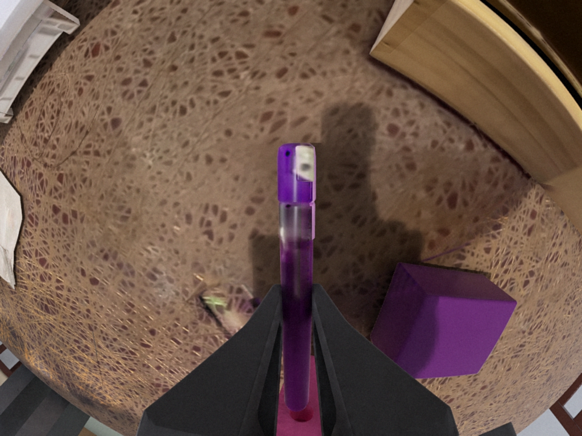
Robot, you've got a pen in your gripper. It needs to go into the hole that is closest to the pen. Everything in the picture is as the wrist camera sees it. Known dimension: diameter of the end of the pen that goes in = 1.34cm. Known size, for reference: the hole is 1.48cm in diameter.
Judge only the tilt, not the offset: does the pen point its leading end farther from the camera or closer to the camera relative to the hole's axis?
closer
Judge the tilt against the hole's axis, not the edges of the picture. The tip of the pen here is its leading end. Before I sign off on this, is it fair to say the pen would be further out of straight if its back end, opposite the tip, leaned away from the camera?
Yes
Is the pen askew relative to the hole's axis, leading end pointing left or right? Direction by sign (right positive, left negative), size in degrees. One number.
4
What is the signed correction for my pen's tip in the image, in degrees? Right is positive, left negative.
-4°
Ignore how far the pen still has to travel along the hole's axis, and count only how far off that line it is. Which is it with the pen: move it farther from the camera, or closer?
Move it farther from the camera, 3 mm.
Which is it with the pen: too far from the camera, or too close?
Too close to the camera, 3 mm.
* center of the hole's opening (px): (301, 412)
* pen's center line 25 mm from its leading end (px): (296, 374)
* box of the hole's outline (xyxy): [289, 403, 314, 422]
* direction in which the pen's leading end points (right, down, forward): [0.01, 0.98, 0.20]
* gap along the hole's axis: 12 mm
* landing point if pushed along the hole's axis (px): (294, 415)
